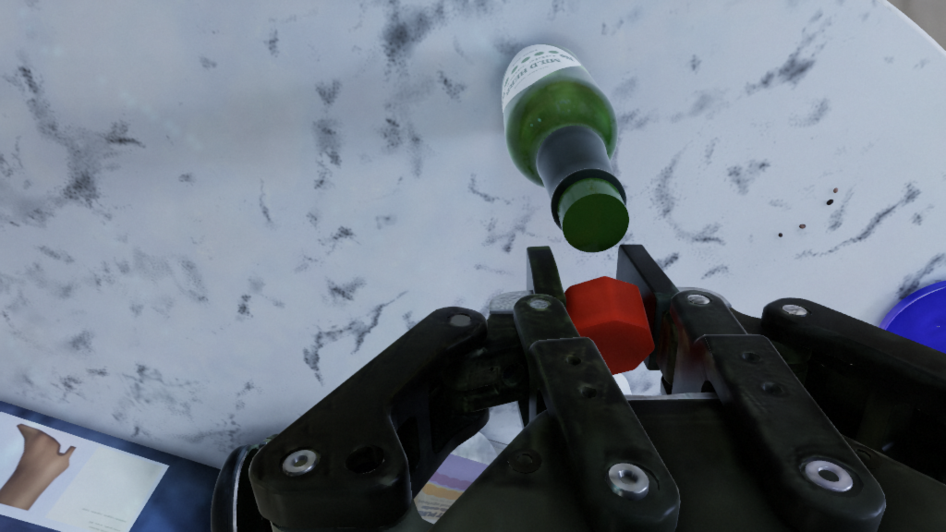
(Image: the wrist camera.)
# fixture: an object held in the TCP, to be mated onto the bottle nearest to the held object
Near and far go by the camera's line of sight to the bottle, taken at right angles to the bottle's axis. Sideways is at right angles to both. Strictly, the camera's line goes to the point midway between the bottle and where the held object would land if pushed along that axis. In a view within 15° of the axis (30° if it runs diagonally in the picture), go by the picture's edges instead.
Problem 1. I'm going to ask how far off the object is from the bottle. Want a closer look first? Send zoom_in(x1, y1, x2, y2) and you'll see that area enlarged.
zoom_in(460, 140, 730, 410)
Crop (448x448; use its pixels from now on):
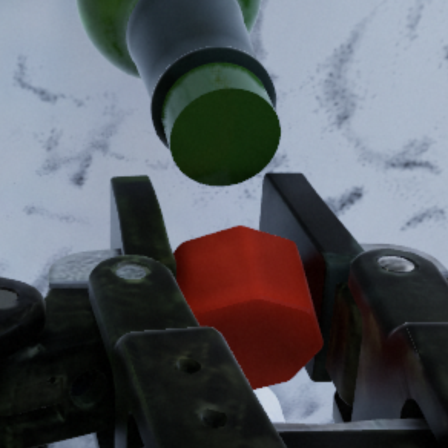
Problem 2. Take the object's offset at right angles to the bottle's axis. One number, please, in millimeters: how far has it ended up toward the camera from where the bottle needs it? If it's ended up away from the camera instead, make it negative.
-10 mm
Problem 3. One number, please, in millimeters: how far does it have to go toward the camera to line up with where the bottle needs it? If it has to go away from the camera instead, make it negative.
+10 mm
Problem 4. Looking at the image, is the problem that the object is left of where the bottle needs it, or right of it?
It's left of it.
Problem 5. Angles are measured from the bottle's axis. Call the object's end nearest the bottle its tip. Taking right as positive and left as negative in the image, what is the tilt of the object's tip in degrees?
3°
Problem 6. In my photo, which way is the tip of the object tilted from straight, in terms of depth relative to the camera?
Toward the camera
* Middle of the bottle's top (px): [225, 139]
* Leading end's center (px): [229, 279]
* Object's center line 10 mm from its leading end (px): [240, 327]
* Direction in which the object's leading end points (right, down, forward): [0.00, -0.67, 0.74]
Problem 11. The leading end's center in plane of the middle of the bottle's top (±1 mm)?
No
